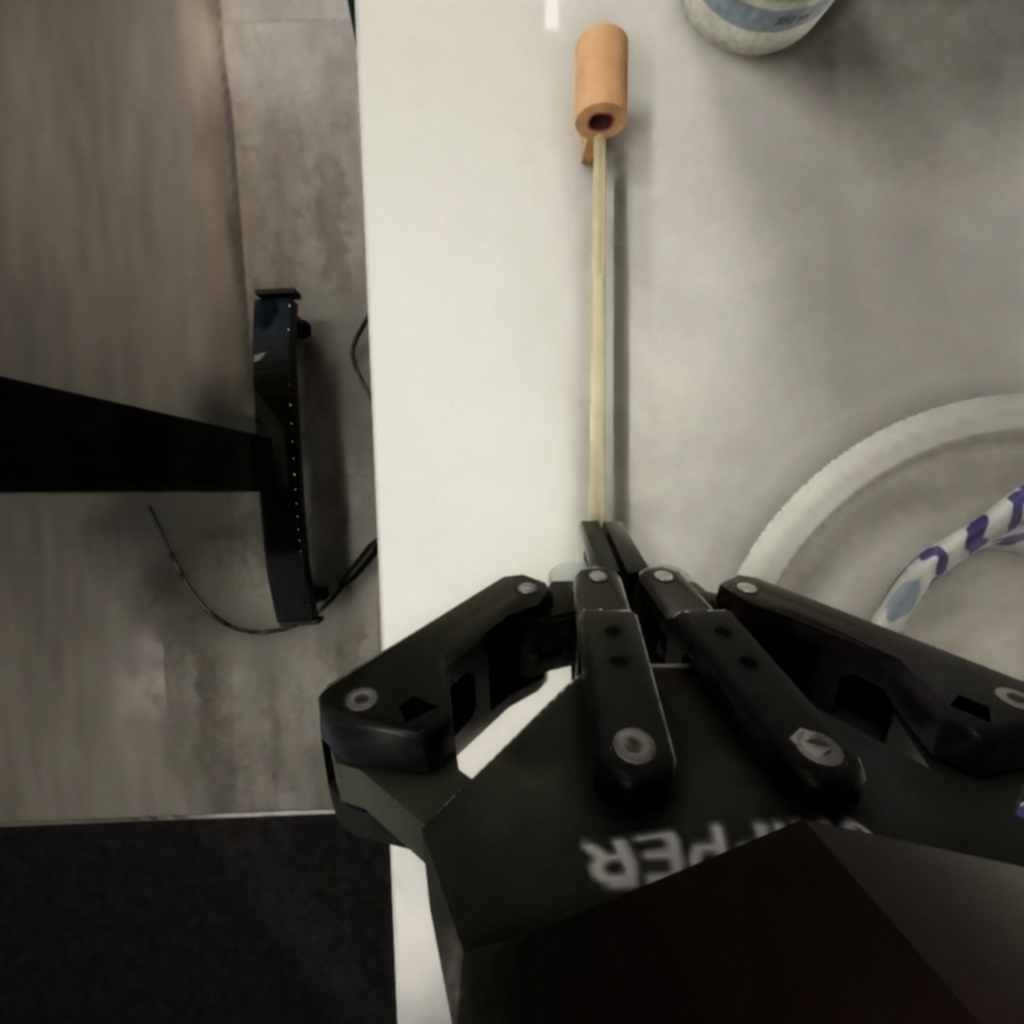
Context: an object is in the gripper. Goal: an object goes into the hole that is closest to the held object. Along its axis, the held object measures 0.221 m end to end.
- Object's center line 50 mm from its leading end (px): (598, 284)
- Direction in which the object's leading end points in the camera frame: [0.00, -1.00, -0.02]
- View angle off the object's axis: 54 degrees
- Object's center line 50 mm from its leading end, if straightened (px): (597, 286)
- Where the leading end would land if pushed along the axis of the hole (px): (600, 129)
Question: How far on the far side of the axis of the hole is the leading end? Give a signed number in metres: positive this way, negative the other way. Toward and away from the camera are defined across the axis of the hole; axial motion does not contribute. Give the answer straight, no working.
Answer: +0.0034
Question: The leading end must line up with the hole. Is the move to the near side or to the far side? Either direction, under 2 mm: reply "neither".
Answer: Near side
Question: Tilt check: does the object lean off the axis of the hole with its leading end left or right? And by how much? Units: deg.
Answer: 0 degrees
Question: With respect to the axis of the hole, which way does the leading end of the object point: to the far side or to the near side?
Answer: Far side
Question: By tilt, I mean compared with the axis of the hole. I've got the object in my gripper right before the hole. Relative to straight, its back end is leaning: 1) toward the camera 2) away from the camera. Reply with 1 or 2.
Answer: 1
